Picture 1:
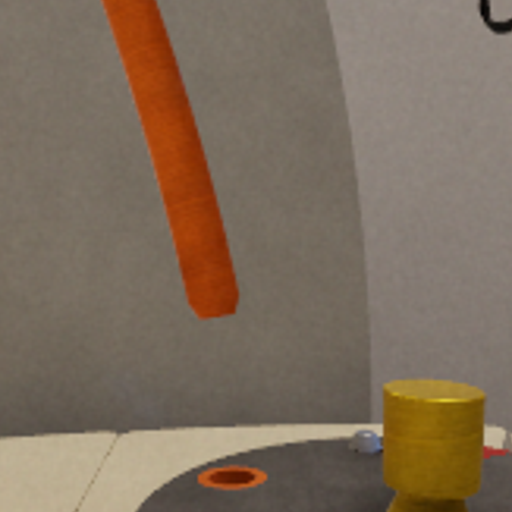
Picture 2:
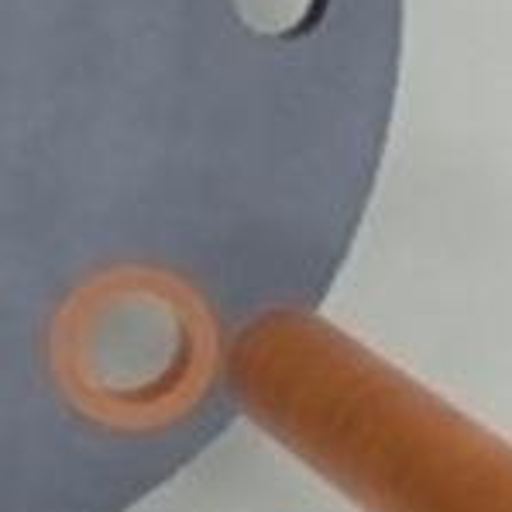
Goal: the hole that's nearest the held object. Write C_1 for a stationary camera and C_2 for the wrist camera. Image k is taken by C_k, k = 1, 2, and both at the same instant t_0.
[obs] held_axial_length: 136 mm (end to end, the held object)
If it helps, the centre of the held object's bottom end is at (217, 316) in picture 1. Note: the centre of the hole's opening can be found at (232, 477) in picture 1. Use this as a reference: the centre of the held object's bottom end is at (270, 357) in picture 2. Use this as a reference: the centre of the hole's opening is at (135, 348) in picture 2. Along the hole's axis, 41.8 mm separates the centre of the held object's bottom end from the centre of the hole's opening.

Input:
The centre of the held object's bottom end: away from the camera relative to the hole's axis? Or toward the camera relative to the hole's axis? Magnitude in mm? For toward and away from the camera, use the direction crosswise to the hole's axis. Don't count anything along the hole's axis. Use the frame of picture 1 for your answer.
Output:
9 mm toward
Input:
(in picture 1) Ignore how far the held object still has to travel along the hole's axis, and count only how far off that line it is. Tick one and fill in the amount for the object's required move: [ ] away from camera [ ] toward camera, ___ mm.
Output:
Away from camera, 9 mm
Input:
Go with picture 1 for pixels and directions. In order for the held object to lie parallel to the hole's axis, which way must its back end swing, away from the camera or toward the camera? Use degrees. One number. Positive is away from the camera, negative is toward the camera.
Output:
-2
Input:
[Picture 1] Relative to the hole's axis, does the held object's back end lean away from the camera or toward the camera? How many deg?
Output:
2° away
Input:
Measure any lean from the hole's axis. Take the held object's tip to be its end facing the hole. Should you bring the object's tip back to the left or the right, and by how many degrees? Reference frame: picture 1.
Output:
The left, 6°
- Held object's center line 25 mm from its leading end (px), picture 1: (192, 209)
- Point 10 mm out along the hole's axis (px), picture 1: (230, 439)
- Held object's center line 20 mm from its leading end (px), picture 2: (360, 423)
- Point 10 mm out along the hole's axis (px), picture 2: (158, 370)
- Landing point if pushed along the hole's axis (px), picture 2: (157, 265)
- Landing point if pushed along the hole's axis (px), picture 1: (230, 489)
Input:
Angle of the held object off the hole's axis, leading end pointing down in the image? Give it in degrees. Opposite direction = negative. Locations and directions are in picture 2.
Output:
-4
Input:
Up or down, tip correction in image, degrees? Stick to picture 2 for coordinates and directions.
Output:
Down 4°
